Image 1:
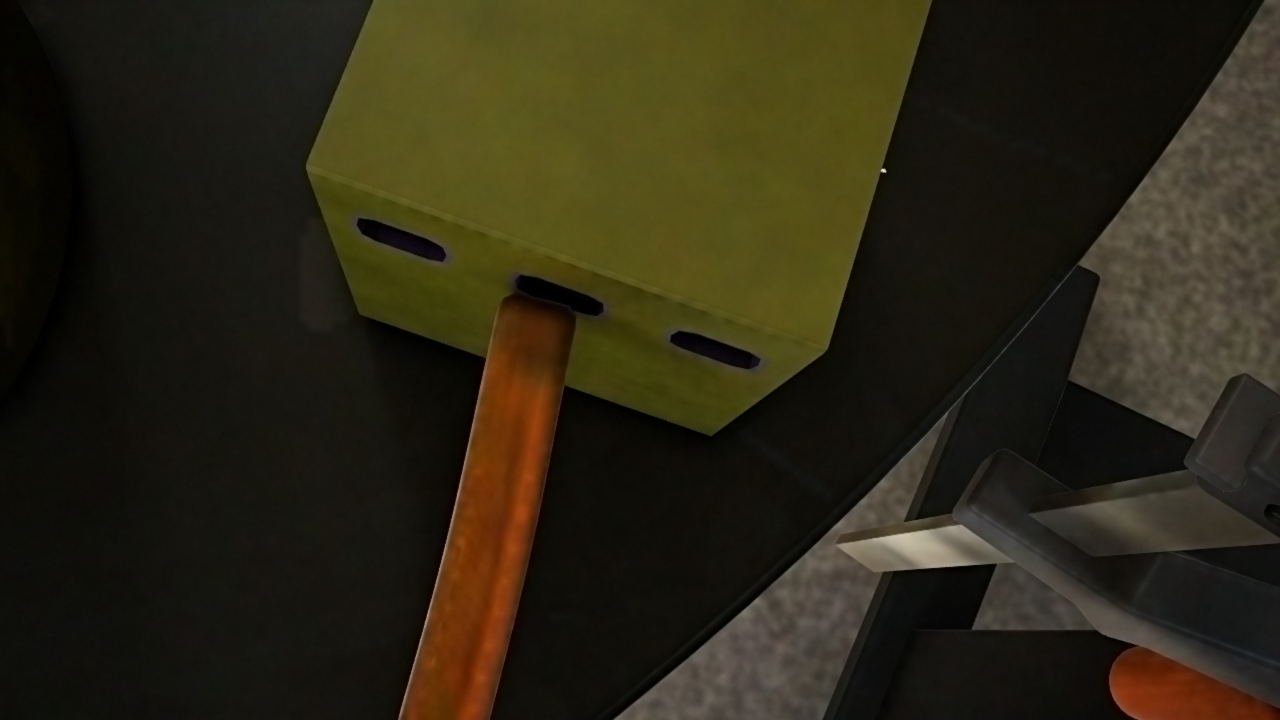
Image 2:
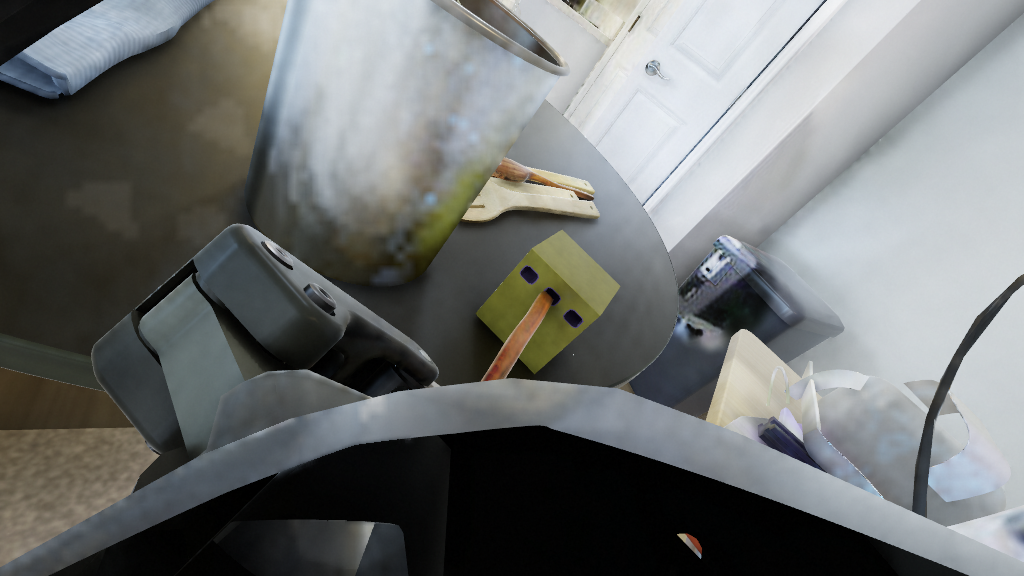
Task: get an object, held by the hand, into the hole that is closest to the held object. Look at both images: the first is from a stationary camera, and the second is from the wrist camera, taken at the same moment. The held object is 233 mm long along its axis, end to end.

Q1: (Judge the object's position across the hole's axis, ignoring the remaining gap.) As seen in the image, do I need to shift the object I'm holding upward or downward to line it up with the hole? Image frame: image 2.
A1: upward
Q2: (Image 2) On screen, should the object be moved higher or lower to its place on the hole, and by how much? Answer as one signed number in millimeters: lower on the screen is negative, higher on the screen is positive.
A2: +0.7 mm
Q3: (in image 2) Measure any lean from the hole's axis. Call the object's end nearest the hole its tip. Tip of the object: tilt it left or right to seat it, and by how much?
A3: Right by 7°
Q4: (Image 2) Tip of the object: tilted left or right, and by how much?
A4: Left by 7°
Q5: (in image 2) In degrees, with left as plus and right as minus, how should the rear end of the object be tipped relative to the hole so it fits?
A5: +7°
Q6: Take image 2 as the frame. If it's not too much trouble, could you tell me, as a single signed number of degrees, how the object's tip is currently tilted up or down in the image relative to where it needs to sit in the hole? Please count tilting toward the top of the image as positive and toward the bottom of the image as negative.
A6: +2°
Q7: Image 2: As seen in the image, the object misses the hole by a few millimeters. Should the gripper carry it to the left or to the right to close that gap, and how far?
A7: To the right, 3.1 mm
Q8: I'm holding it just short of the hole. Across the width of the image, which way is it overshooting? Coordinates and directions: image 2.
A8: To the left.
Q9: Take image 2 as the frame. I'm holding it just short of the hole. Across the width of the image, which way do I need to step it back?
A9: To the right.
